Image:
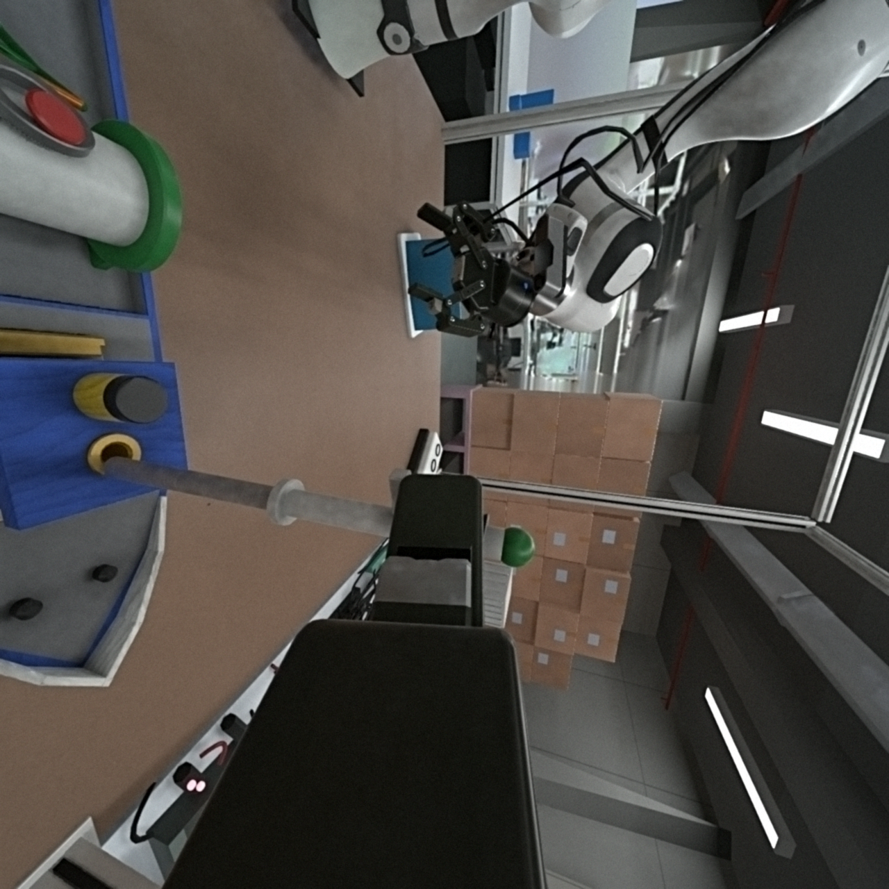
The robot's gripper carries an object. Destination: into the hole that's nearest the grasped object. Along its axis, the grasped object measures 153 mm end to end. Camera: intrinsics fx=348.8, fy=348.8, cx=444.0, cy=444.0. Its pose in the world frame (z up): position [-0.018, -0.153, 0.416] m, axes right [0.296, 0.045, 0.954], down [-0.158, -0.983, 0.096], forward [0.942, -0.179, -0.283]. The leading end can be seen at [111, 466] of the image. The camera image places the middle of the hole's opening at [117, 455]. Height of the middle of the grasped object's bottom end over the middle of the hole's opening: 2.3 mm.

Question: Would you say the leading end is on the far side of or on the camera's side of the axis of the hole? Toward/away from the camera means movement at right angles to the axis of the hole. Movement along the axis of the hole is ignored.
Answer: camera's side
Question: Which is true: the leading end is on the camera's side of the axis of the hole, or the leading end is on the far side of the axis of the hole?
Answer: camera's side
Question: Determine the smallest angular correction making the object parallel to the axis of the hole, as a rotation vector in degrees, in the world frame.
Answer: [-3, -4, 0]
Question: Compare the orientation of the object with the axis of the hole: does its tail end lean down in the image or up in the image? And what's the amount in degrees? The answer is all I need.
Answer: down, 2°
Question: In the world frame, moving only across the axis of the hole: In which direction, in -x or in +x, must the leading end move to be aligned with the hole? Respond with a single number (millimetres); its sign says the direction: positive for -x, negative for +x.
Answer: -3
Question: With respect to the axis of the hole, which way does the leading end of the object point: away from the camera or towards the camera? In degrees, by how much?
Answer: towards, 5°
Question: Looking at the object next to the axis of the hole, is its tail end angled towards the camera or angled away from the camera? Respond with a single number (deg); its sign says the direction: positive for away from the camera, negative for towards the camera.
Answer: 5
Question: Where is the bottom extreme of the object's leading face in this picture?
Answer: [108, 476]
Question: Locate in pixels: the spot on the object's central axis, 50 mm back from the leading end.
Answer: [225, 489]
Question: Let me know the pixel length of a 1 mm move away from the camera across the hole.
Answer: 3.0
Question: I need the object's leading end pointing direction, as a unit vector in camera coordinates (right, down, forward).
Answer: [-0.97, -0.14, 0.21]
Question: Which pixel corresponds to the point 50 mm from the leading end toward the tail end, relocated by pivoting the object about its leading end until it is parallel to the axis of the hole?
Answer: [215, 483]
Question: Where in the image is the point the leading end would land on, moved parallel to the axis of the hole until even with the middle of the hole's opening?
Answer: [107, 465]
